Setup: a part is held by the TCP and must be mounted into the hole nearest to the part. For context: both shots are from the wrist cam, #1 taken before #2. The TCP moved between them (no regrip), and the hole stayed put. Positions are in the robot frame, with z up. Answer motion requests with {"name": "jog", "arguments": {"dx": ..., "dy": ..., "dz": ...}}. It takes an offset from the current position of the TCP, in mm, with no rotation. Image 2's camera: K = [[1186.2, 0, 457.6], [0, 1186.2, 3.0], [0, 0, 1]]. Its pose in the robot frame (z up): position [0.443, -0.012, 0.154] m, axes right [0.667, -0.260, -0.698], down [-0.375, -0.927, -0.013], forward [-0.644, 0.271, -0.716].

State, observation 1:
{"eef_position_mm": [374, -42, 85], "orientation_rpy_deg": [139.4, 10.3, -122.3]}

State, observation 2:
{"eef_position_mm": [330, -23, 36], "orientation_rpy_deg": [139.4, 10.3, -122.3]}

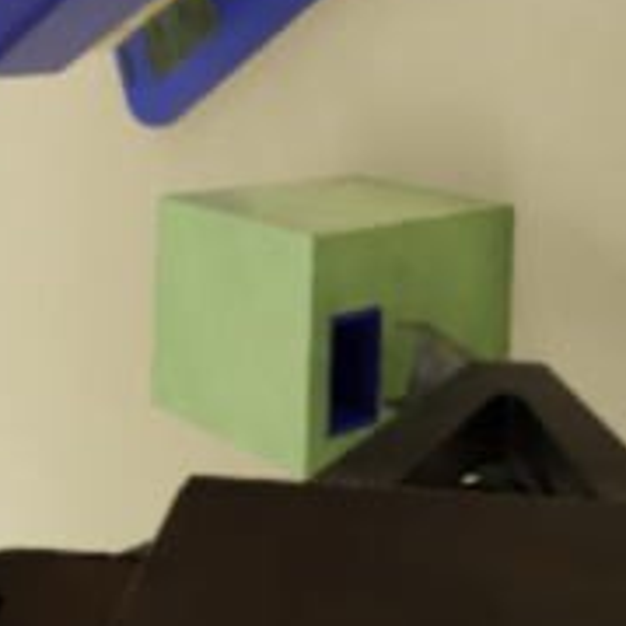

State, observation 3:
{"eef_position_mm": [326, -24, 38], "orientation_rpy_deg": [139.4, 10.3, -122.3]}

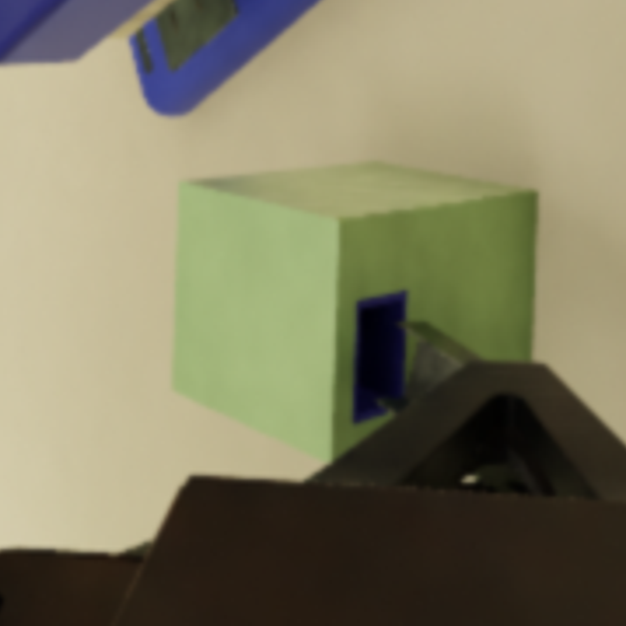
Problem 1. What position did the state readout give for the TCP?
[326, -24, 38]
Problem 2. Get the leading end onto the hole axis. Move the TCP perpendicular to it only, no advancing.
{"name": "jog", "arguments": {"dx": 0, "dy": 0, "dz": 0}}
